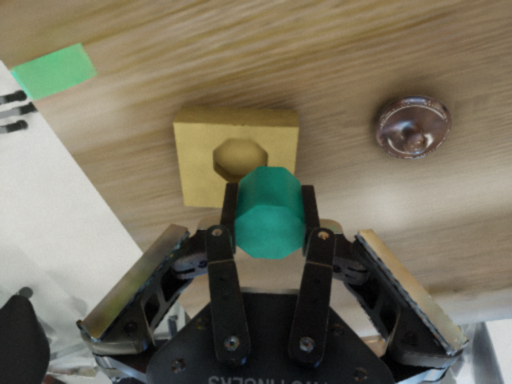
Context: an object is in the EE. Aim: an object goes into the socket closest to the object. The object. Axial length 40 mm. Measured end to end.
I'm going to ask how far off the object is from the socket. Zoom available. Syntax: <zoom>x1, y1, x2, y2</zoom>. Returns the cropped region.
<zoom>160, 30, 390, 260</zoom>
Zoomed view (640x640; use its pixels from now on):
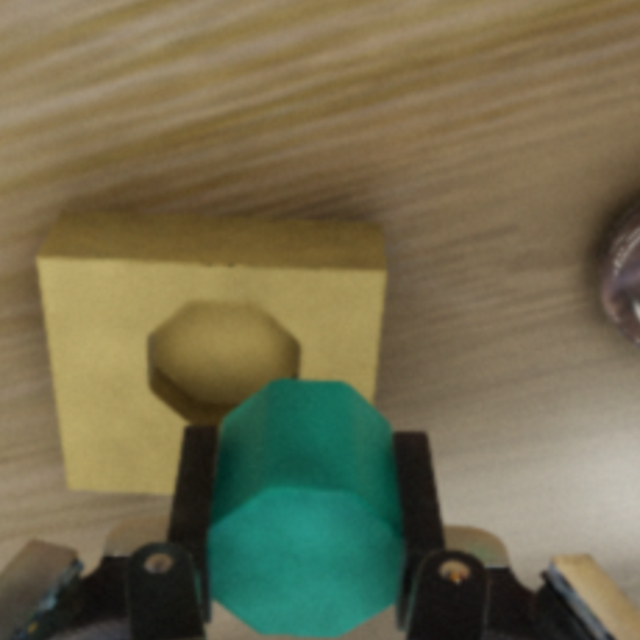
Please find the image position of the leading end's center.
[305, 450]
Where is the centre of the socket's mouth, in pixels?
[223, 367]
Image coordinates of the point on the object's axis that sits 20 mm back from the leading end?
[304, 504]
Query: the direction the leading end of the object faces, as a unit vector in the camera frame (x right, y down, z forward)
[0.04, -0.56, 0.83]
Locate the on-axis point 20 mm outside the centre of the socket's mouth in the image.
[215, 411]
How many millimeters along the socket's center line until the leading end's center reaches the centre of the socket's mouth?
33.8 mm
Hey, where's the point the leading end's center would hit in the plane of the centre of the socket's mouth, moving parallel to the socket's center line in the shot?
[307, 370]
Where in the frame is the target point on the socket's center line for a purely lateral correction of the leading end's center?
[209, 446]
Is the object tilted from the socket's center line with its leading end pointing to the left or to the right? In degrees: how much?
0.5° left
